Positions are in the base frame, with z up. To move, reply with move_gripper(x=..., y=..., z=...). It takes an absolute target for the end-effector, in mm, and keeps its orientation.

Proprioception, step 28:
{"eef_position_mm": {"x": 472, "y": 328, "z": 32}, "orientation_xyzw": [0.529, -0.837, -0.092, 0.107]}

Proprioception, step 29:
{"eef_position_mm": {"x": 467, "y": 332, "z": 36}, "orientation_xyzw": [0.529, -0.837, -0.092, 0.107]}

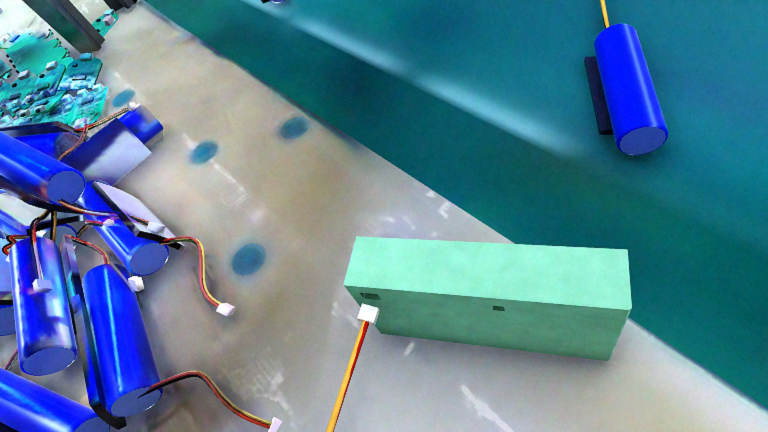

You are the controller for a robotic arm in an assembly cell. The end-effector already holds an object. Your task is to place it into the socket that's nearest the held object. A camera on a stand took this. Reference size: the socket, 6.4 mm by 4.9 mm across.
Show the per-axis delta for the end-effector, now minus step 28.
{"x": -5, "y": 4, "z": 4}
